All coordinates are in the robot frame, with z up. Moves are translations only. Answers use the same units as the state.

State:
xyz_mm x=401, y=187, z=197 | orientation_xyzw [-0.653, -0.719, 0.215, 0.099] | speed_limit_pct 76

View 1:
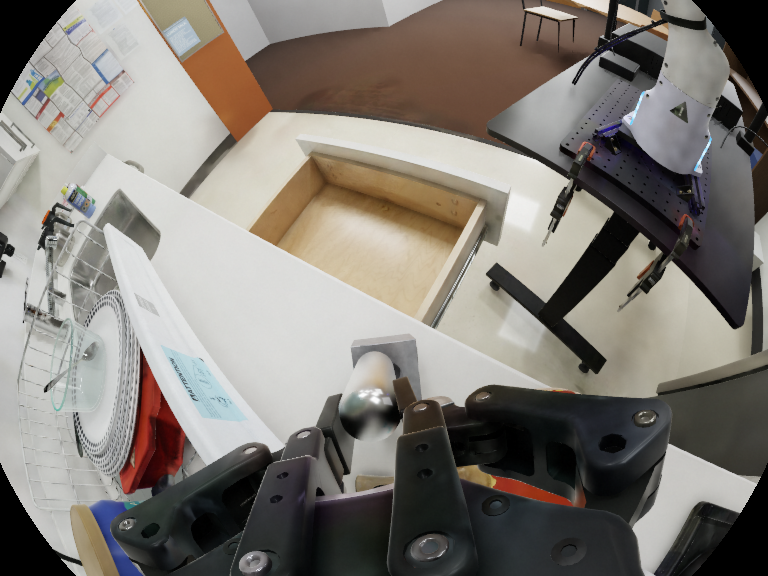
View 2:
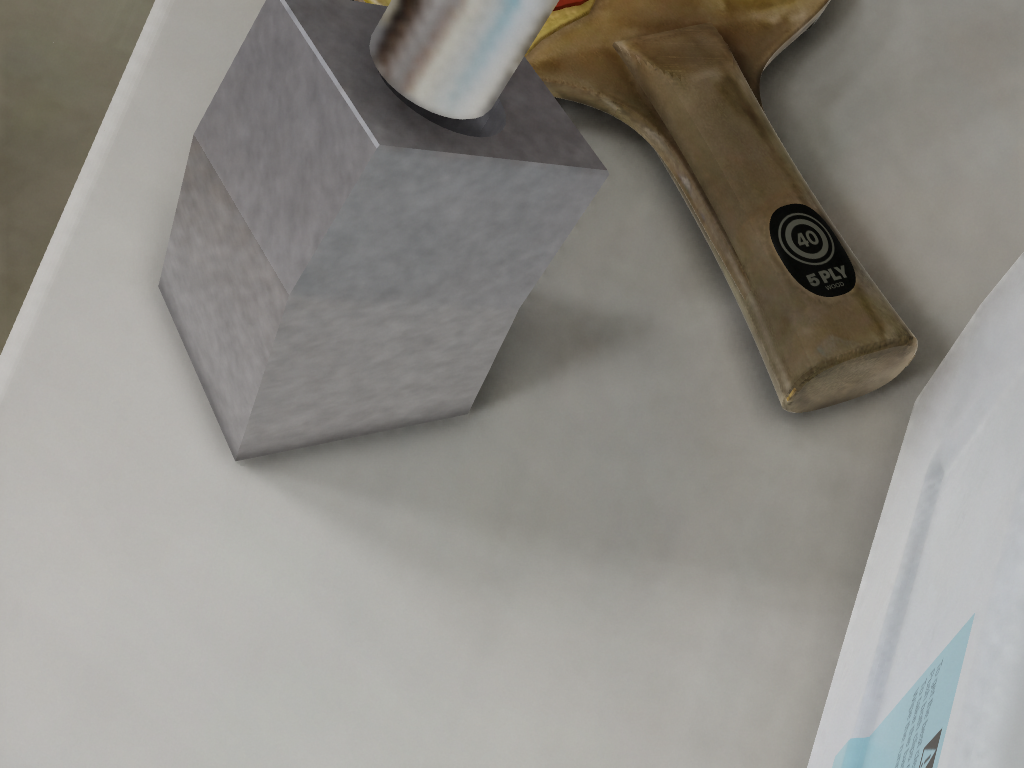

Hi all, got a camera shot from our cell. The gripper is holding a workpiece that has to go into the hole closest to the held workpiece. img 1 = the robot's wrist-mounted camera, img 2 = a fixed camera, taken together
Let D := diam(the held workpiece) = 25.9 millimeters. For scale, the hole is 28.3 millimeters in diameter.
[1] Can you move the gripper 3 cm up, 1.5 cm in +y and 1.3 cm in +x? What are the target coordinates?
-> x=414, y=202, z=227

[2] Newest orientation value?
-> [-0.653, -0.719, 0.215, 0.099]
